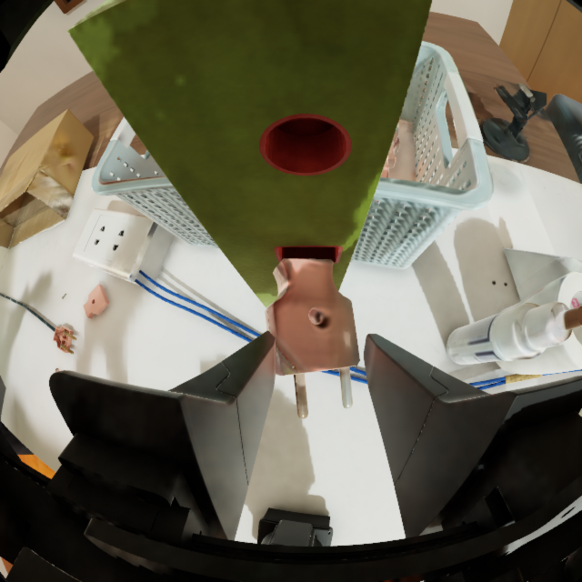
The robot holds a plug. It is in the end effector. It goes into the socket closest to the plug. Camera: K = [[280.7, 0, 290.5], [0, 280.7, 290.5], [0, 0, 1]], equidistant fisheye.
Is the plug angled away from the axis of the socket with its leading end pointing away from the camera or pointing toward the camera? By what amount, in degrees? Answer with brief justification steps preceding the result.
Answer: If it were straight, the plug would be seen about 70° from end-on
It's seen about 70° from end-on
Its tail end leans 70 - 70 = 0°
Answer: 0°

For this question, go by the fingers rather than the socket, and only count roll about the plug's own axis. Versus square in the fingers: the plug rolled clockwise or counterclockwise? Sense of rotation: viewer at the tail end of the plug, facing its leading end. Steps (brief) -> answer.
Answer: Across its leading end, its midline runs from [275, 263] to [327, 264]
Square in the fingers, that would run from [274, 267] to [329, 261]
So it's rolled about 17° clockwise
Answer: clockwise

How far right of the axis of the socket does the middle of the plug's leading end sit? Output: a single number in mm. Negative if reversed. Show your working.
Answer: Leading end at [302, 264], socket at [308, 255]
Gap along the axis ≈ 3.7 mm
Pushed straight in, it lands at [302, 255]
Its miss has a component of 6.5 px left
Scale that way ≈ 2.47 px/mm
Offset = 6.5 / 2.47 = 2.6 mm
Answer: -2.6

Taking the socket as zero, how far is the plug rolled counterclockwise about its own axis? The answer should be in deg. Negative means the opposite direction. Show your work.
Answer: Across its leading end, its midline runs from [275, 263] to [327, 264]
Matched to the socket, that would run from [274, 267] to [329, 260]
So it's rolled about 20° clockwise
Answer: -20

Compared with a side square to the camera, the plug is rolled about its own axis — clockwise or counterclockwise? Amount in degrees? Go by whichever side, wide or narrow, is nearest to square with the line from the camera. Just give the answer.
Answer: clockwise, 21°

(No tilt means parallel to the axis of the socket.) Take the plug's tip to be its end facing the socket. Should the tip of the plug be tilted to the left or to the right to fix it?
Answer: The tip should be tilted to the right.

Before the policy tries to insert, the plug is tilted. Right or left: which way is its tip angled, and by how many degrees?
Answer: Left, 7 degrees
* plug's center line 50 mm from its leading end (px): [317, 391]
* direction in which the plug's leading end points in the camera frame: [-0.11, -0.96, 0.26]
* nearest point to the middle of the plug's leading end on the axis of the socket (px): [308, 263]
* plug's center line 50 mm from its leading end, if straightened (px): [301, 392]
